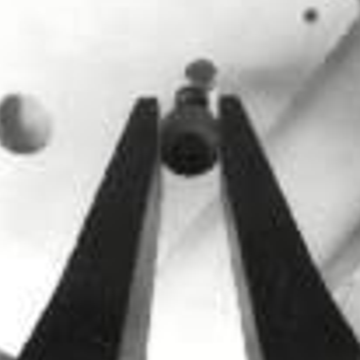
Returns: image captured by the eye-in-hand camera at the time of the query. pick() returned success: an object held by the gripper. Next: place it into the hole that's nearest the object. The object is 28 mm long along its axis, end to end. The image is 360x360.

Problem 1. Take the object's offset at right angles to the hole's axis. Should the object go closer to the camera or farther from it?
Closer
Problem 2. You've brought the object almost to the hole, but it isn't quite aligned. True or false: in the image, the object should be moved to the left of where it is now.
False
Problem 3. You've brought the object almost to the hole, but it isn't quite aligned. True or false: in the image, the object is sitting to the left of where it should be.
True
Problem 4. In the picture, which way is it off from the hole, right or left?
left
